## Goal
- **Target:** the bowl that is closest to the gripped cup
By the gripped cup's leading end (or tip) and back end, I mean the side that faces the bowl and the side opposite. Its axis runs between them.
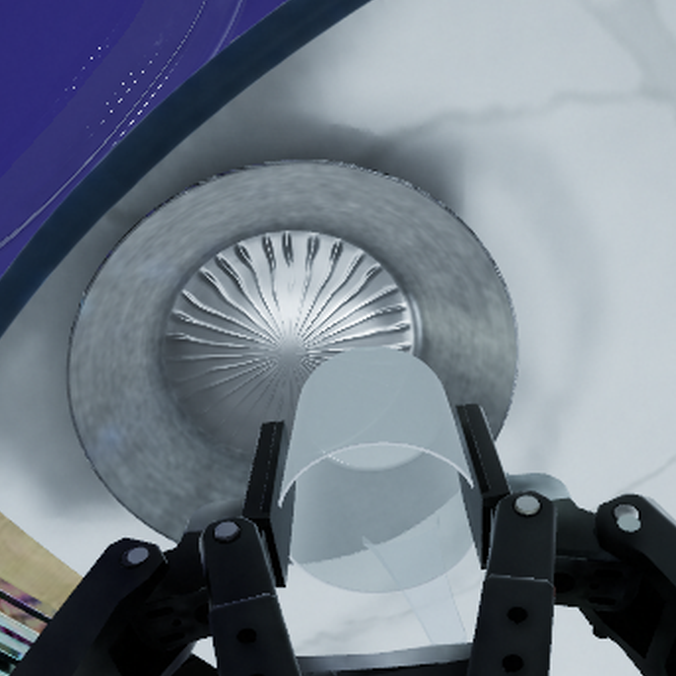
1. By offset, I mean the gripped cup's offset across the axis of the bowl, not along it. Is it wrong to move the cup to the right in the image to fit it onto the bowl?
Yes

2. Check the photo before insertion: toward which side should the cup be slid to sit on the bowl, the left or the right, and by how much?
The left, 18.4 mm

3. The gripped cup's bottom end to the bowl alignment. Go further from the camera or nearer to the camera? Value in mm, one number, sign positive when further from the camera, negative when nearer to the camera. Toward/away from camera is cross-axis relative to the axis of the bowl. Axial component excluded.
-9.4

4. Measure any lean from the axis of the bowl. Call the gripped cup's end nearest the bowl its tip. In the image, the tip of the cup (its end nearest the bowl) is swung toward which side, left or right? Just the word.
right

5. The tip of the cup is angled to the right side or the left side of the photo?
It is angled to the right side.
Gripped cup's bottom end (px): [372, 411]
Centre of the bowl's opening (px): [300, 397]
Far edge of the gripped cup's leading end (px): [389, 468]
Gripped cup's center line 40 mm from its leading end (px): [378, 502]
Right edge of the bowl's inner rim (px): [514, 327]
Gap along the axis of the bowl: 4.0 mm
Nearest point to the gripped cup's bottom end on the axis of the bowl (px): [302, 405]
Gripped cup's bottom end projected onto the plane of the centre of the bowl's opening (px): [369, 404]
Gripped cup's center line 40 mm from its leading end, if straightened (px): [409, 498]
